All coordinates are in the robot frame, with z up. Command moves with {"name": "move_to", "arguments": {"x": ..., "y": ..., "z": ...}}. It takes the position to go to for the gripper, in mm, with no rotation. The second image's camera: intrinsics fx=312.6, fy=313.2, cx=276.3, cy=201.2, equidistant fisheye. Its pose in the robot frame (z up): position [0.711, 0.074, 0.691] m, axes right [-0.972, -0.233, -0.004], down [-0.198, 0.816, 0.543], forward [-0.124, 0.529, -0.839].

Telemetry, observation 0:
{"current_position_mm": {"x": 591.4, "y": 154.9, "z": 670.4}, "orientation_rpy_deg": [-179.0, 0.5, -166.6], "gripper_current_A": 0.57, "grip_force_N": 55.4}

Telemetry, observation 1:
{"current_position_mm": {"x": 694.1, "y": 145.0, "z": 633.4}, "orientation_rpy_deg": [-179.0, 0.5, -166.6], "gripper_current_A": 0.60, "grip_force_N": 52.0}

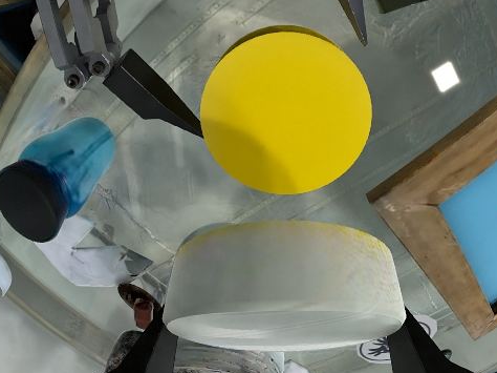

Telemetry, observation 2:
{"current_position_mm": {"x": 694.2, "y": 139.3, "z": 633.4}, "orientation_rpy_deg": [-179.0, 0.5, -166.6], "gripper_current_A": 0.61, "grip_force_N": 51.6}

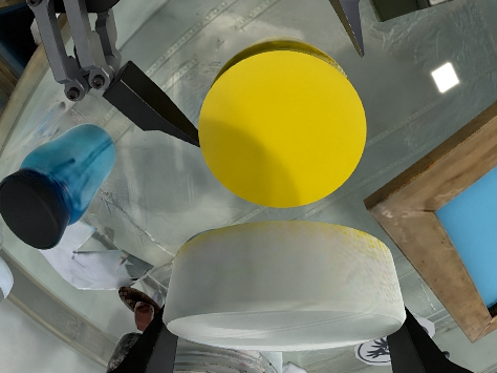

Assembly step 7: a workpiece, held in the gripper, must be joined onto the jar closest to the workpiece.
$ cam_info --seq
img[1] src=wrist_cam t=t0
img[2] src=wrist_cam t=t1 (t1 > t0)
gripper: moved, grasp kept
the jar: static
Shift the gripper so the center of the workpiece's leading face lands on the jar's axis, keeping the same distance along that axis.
{"name": "move_to", "arguments": {"x": 700.2, "y": 114.9, "z": 633.4}}
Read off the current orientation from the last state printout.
[-179.0, 0.5, -166.6]
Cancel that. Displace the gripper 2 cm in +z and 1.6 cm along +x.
{"name": "move_to", "arguments": {"x": 710.2, "y": 139.3, "z": 653.4}}
